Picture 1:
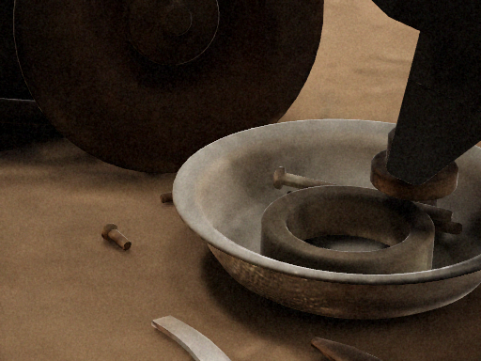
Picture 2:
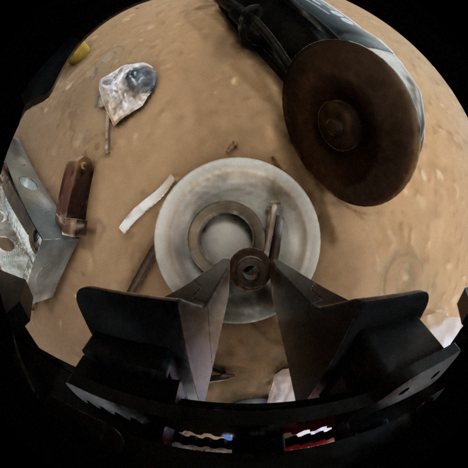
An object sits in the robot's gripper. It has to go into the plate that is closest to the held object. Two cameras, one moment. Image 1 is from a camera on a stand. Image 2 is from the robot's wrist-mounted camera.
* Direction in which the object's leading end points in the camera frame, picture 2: [0.01, -0.01, 1.00]
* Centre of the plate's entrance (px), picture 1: [356, 191]
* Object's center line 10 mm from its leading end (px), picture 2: [250, 271]
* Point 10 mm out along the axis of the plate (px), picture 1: [358, 159]
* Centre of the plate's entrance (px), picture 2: [237, 241]
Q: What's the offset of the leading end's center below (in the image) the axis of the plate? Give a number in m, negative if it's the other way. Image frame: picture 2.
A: +0.0157
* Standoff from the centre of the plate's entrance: 0.0012 m
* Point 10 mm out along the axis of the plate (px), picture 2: [237, 242]
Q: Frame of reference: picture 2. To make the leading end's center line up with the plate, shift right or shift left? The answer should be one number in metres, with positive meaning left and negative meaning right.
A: +0.0071
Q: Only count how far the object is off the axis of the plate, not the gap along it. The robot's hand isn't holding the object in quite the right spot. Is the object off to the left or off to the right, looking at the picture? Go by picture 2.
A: It's off to the right.
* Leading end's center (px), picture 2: [249, 268]
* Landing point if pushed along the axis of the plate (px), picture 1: [412, 186]
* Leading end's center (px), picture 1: [413, 182]
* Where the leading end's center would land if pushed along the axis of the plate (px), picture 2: [249, 267]
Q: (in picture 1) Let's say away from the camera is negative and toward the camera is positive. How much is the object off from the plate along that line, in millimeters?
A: -6.0 mm
